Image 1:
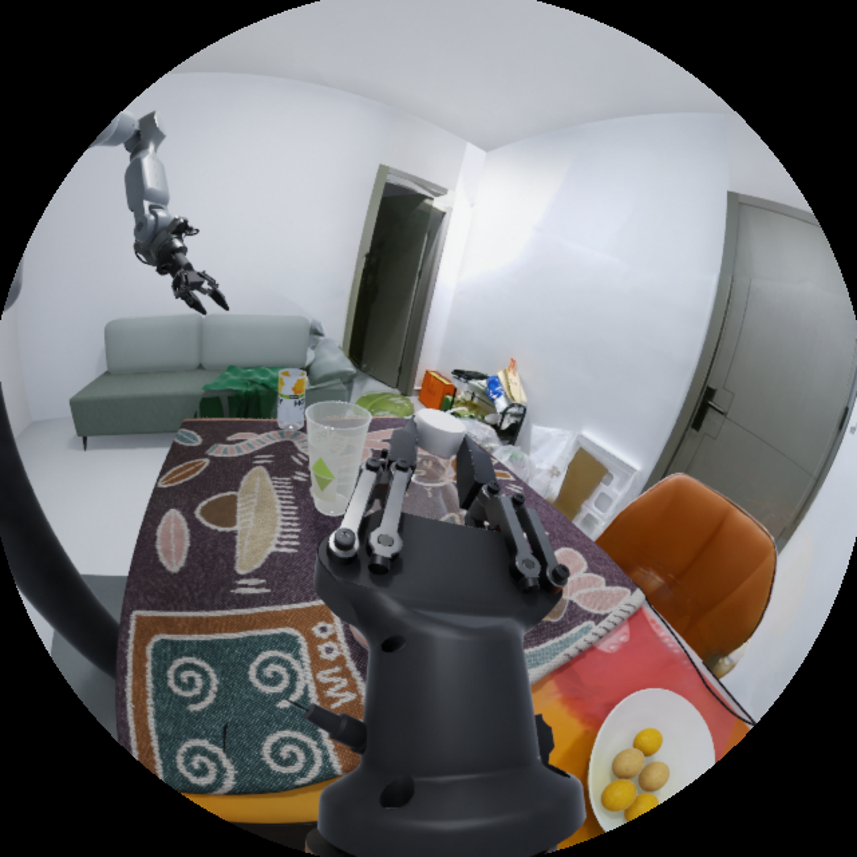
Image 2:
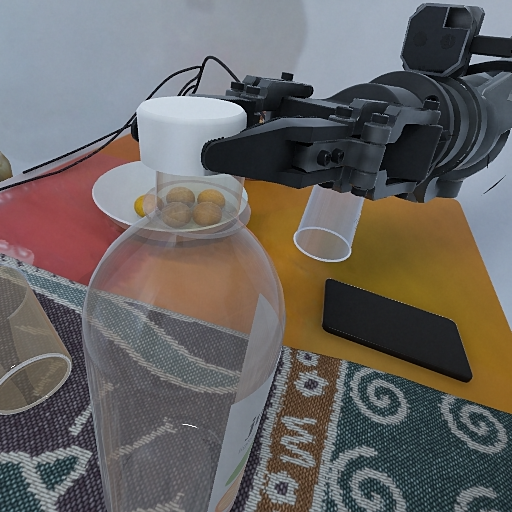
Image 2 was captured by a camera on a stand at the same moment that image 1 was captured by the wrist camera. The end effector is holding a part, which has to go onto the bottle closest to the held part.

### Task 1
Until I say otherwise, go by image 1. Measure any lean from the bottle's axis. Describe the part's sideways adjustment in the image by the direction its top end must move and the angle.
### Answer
Left, 7°
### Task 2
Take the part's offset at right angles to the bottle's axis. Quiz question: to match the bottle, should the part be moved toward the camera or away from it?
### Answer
Toward it
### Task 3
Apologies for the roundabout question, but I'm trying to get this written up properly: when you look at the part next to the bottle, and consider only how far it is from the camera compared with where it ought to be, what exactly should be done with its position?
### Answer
Move it closer to the camera
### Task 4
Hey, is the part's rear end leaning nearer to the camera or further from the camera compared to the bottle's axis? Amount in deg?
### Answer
1° further
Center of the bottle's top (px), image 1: x=427, y=466
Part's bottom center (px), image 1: x=433, y=441
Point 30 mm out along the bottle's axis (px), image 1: x=437, y=424
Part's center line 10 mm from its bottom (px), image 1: x=439, y=427
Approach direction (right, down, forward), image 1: [-0.21, 0.89, 0.41]
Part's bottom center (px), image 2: x=193, y=157
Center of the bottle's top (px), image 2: x=198, y=201
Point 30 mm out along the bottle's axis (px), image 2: x=206, y=114
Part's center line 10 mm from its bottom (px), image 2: x=193, y=125
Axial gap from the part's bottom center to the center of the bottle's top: 0.016 m
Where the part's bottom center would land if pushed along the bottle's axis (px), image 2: x=189, y=203
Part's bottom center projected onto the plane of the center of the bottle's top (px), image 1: x=428, y=463
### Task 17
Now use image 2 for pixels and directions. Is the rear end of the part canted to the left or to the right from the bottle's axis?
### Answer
Left
